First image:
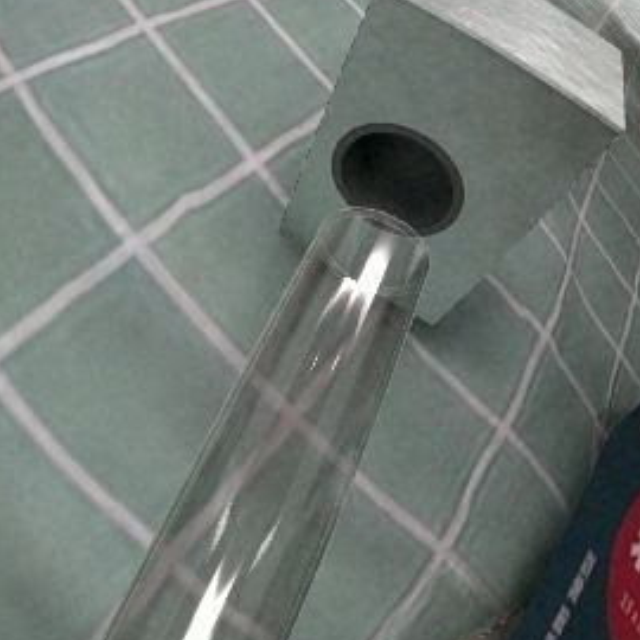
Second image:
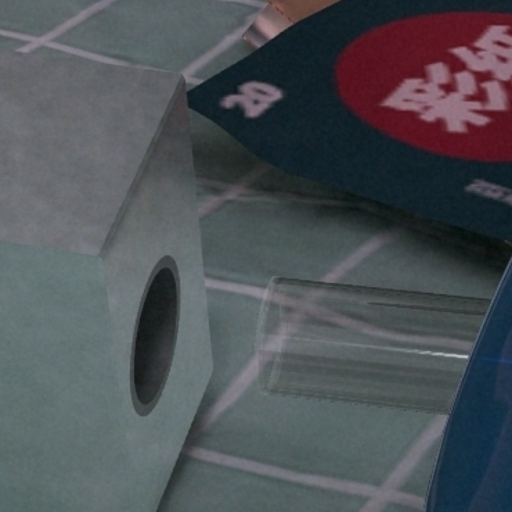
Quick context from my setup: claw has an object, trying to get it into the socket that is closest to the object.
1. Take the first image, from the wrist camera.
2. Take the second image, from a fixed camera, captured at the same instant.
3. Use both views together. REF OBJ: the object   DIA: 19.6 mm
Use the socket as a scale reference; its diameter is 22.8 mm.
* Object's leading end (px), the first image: [373, 251]
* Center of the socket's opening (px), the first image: [395, 183]
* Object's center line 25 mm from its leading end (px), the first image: [315, 381]
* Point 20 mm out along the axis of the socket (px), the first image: [353, 256]
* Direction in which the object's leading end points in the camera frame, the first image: [0.33, -0.69, 0.65]
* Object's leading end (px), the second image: [267, 335]
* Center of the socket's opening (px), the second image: [155, 336]
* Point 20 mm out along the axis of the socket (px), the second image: [273, 355]
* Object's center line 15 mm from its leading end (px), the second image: [358, 345]
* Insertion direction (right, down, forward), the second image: [-0.94, -0.15, 0.30]
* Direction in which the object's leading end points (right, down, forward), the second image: [-0.96, -0.09, 0.27]
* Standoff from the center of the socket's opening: 18 mm
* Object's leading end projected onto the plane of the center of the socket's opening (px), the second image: [159, 317]
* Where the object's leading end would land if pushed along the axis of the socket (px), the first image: [410, 183]
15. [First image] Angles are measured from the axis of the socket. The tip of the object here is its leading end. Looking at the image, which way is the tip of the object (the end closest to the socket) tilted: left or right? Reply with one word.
left
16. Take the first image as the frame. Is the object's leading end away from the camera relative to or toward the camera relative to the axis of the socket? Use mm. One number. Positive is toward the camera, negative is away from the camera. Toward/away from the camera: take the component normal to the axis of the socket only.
+2
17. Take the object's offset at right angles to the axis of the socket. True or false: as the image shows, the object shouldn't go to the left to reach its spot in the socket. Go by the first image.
False
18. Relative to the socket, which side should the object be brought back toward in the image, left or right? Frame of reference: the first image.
Left
